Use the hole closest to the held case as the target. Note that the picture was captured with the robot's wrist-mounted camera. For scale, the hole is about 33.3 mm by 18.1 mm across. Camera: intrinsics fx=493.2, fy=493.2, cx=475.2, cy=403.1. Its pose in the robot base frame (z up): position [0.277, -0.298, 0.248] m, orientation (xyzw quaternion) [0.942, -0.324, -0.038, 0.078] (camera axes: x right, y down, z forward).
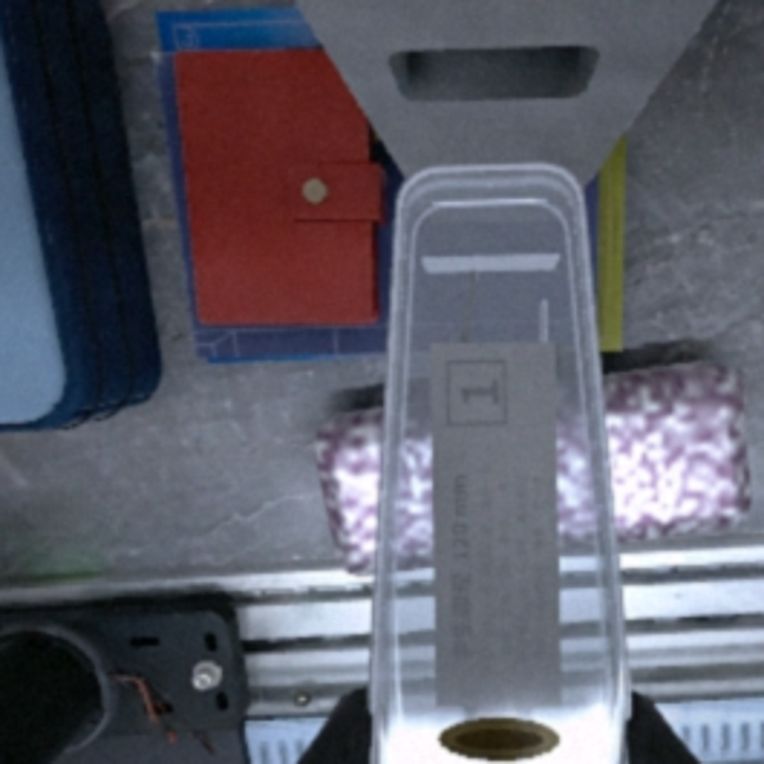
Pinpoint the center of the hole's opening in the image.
(493, 76)
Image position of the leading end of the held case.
(489, 179)
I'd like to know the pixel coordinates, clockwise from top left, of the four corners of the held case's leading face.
(407, 159), (571, 154), (558, 195), (420, 200)
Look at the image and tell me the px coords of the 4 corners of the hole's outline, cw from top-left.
(383, 51), (604, 44), (582, 97), (404, 102)
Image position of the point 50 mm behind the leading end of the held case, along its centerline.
(494, 466)
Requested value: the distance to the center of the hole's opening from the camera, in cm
10.0 cm
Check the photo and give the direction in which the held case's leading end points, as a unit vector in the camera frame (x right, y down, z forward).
[-0.02, -1.00, 0.01]
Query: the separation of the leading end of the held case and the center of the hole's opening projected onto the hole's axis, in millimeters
16 mm
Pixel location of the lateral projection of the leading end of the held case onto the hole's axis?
(493, 179)
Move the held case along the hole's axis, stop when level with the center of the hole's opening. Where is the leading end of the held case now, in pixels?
(488, 76)
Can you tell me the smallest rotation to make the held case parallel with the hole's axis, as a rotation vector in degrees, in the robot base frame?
[8, -6, -1]
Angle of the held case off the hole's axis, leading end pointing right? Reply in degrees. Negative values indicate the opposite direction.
-1
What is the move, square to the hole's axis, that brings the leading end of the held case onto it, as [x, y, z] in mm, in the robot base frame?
[0.6, -0.4, -0.1]
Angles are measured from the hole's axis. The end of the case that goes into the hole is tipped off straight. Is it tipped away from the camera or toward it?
away
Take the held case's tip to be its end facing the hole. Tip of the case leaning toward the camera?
No
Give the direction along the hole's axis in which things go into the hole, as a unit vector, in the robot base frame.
[0.61, 0.79, 0.00]
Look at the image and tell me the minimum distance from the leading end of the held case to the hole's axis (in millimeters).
1 mm
